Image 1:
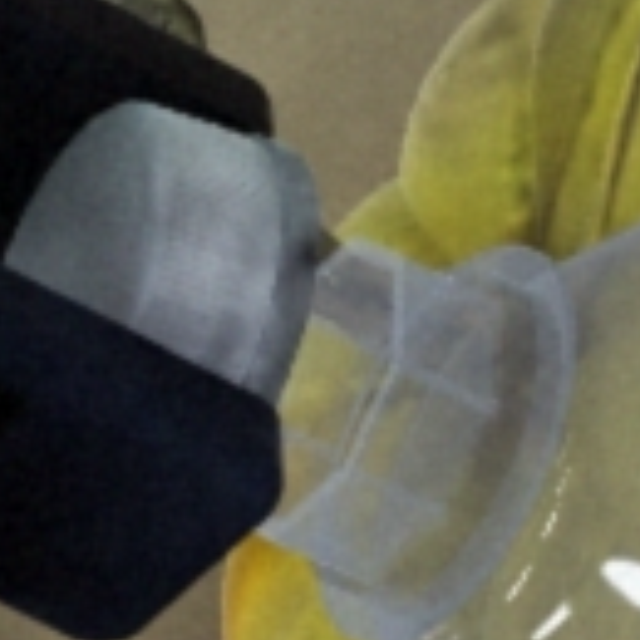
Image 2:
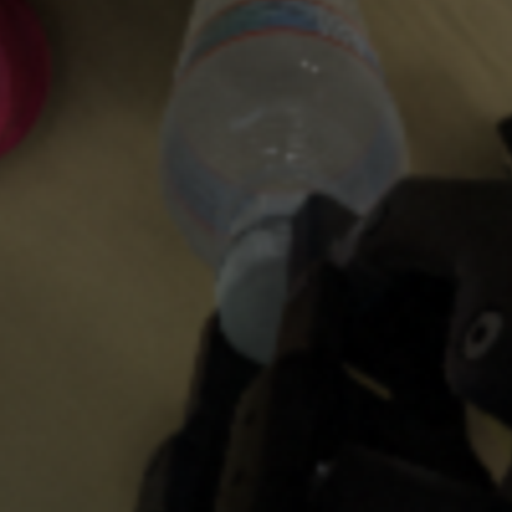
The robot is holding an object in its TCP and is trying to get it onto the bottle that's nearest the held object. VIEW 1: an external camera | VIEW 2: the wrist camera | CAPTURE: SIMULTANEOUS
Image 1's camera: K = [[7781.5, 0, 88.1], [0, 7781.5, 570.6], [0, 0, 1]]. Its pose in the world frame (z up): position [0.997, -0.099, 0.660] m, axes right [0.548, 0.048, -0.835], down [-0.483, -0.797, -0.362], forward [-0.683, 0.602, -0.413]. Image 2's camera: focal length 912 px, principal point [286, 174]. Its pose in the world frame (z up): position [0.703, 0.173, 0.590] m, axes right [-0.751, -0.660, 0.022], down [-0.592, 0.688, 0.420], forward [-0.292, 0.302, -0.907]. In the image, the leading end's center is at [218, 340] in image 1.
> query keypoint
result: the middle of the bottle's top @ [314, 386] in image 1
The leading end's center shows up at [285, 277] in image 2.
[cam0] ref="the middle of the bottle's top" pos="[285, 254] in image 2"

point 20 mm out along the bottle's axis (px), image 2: [288, 307]
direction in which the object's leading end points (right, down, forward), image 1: [0.87, 0.31, 0.37]

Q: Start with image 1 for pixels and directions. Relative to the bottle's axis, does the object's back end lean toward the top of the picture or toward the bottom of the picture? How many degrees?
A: down, 4°

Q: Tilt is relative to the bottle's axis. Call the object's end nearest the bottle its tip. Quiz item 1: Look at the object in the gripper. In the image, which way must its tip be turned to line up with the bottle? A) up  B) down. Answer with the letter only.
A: B
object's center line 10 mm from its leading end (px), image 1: [94, 294]

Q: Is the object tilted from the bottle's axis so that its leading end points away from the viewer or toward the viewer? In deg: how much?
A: toward, 2°

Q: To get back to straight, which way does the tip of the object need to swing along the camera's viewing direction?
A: Away from the camera
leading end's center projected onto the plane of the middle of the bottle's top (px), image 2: [285, 257]
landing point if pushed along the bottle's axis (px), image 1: [311, 382]
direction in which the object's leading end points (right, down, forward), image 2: [-0.09, -0.45, 0.89]
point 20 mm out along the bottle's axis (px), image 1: [77, 279]

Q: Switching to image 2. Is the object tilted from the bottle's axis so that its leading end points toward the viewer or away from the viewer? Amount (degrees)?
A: toward, 2°

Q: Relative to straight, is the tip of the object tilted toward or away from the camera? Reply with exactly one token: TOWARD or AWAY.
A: TOWARD
